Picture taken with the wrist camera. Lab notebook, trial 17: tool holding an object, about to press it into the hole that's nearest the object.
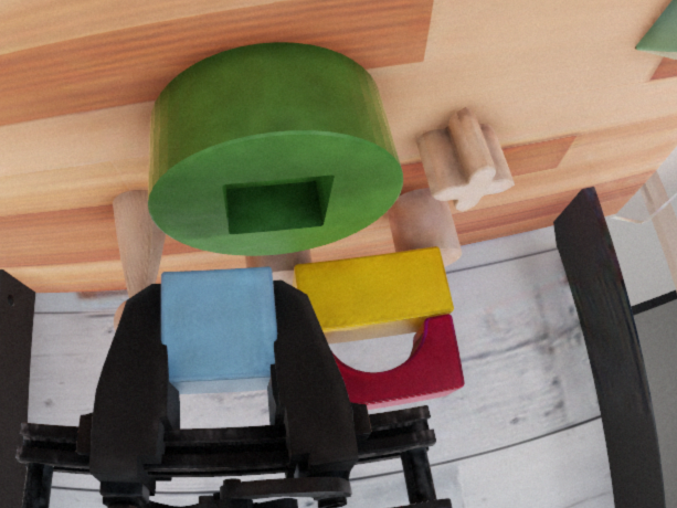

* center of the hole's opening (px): (277, 207)
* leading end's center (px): (218, 286)
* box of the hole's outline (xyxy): [222, 174, 334, 234]
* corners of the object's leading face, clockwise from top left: (160, 270), (271, 264), (267, 299), (175, 304)
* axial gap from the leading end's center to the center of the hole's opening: 23.5 mm
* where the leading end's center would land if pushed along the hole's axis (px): (214, 213)
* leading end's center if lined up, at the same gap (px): (286, 280)
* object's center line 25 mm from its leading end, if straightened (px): (223, 373)
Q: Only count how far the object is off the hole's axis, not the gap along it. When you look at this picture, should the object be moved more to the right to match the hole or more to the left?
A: right
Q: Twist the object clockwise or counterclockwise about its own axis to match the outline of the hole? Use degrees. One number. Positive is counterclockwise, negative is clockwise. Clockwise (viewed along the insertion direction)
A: 1.7
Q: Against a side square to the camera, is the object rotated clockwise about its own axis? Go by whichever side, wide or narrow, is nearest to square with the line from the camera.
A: no
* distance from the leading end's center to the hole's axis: 19.1 mm
